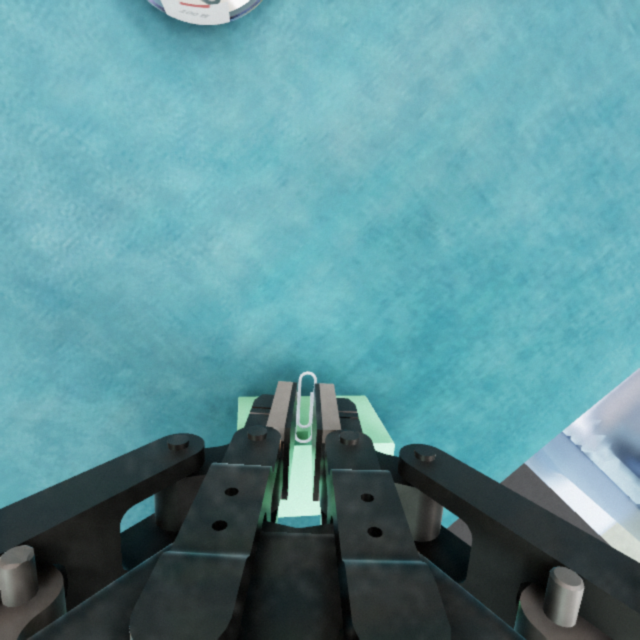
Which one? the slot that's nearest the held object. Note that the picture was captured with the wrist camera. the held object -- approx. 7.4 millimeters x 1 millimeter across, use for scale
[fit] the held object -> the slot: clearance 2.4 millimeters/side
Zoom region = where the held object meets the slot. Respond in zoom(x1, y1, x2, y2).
zoom(230, 360, 370, 500)
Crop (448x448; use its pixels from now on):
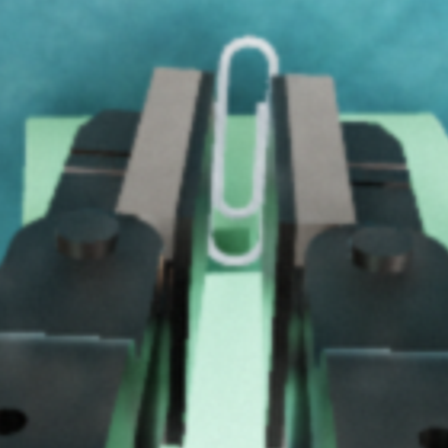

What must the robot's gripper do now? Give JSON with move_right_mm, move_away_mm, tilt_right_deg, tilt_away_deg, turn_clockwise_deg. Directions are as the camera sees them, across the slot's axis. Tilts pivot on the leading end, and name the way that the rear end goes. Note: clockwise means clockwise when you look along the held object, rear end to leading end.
{"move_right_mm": -3.0, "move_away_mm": 5.9, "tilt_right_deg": 1, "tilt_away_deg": 1, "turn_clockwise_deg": -8}
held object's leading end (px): [234, 265]
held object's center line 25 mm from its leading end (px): [244, 62]
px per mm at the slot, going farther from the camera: 4.4
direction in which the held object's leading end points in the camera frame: [-0.06, 0.96, 0.27]

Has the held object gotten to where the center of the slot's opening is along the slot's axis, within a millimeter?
yes
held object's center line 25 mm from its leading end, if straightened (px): [246, 61]
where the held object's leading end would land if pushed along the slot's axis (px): [233, 269]
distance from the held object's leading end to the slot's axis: 6.6 mm
